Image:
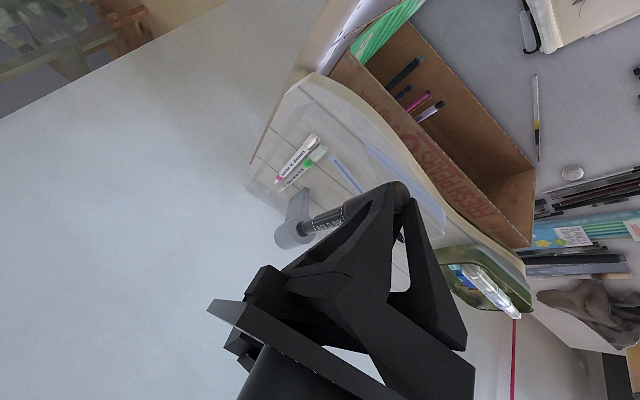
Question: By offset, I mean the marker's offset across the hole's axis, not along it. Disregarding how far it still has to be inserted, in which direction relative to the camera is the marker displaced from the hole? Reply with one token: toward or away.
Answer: toward
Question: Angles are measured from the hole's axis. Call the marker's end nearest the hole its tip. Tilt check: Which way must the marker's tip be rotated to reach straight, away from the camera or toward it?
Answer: The tip must be rotated 4° toward the camera.
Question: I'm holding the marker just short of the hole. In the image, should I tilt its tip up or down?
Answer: Down
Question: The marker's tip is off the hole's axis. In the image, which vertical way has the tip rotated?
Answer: Up
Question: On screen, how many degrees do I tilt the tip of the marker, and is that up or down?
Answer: 2°, down
